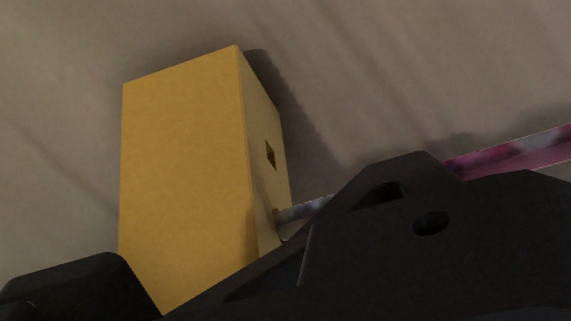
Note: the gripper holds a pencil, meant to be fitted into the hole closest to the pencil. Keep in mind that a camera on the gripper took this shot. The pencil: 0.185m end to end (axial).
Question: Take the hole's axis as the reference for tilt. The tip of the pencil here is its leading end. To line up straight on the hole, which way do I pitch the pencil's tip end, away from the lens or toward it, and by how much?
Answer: Toward the lens, 6°
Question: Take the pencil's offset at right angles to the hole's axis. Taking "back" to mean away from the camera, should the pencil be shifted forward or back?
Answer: back
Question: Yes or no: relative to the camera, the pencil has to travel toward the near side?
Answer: No
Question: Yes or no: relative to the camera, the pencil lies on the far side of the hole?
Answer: No
